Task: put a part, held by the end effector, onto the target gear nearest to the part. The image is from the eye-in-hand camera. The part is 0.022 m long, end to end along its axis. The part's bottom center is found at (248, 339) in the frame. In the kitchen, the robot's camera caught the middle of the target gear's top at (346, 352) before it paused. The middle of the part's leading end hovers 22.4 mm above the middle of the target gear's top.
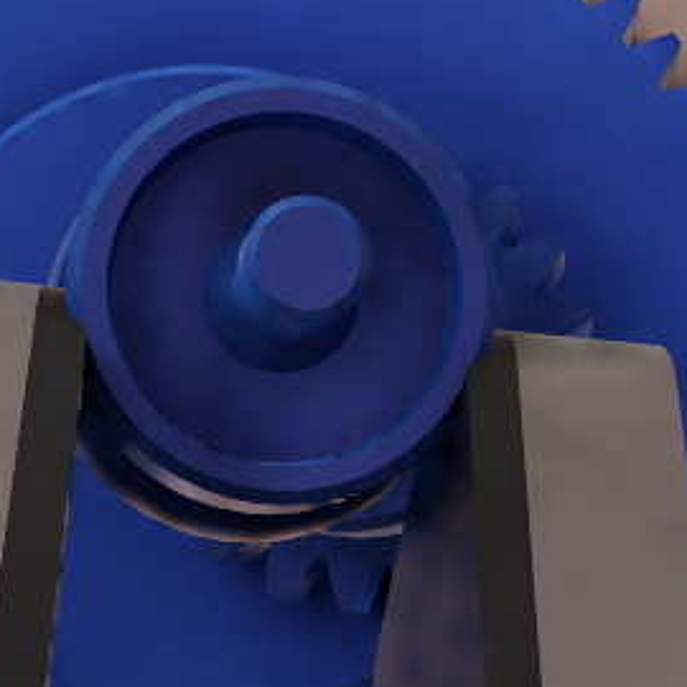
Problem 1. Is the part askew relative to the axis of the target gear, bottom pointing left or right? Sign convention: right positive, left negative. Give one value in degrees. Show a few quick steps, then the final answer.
Bottom at (248, 339)
20 mm back along its center line: (300, 267)
If it were straight, that would be at (183, 276)
The difference has a component of 116.3 px right
At about 34.69 px/mm, that's 116.3 / 34.69 = 3.4 mm
Its top leans asin(3.4 / 20) = 10° that way, so its bottom points left
Answer: -10

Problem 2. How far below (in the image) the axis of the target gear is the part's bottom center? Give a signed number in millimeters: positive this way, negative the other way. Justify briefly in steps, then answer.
Bottom at (248, 339), target gear at (346, 352)
Gap along the axis ≈ 22.4 mm
Pushed straight on, it lands at (296, 387)
Its miss has a component of 34.9 px down in the image
Scale that way ≈ 23.44 px/mm
Offset = 34.9 / 23.44 = 1.5 mm
Answer: 1.5

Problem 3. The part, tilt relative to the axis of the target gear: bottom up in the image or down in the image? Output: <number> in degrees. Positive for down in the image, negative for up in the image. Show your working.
Bottom at (248, 339)
20 mm back along its center line: (300, 267)
If it were straight, that would be at (183, 276)
The difference has a component of 9.6 px up in the image
At about 34.58 px/mm, that's 9.6 / 34.58 = 0.3 mm
Its top leans asin(0.3 / 20) = 1° that way, so its bottom points down in the image
Answer: 1

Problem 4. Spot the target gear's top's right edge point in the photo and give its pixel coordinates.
(527, 352)

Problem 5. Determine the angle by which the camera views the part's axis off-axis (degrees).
7

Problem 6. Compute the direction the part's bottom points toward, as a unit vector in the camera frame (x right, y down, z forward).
[-0.15, 0.07, 0.99]
